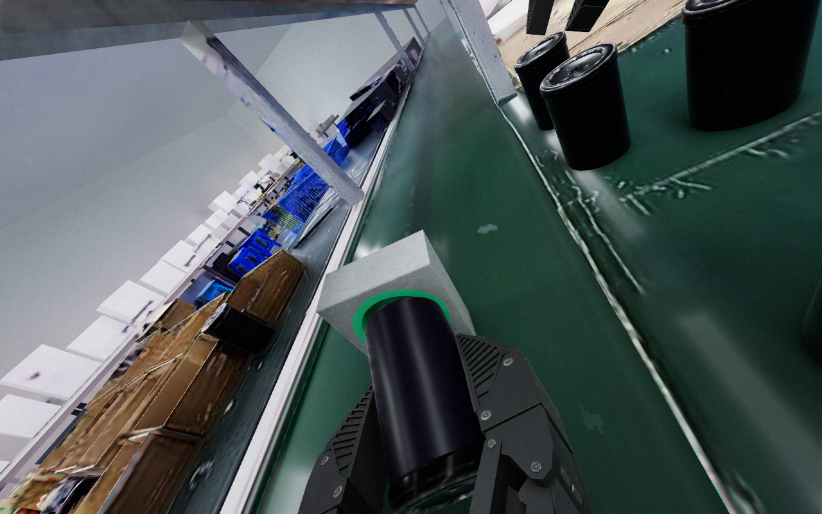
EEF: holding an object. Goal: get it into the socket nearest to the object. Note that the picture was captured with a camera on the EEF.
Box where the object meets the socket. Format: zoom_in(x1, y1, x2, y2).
zoom_in(250, 154, 610, 514)
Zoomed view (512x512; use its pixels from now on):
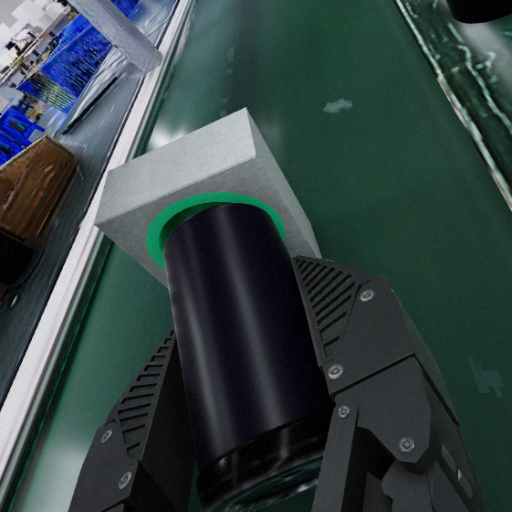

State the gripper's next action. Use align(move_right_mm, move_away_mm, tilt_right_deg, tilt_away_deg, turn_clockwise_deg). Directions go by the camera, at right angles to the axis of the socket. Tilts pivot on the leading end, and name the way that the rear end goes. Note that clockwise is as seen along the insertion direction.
align(-2.2, 8.4, -11, -2, 0)

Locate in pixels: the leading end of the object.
[220, 242]

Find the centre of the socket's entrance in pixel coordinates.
[216, 241]

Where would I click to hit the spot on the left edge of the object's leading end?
[163, 256]

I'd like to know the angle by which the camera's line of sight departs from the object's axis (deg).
55

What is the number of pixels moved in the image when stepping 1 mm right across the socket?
1.8

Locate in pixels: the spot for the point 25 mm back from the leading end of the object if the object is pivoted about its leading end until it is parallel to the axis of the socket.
[223, 285]

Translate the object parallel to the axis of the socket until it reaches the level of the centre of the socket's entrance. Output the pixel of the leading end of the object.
[219, 231]
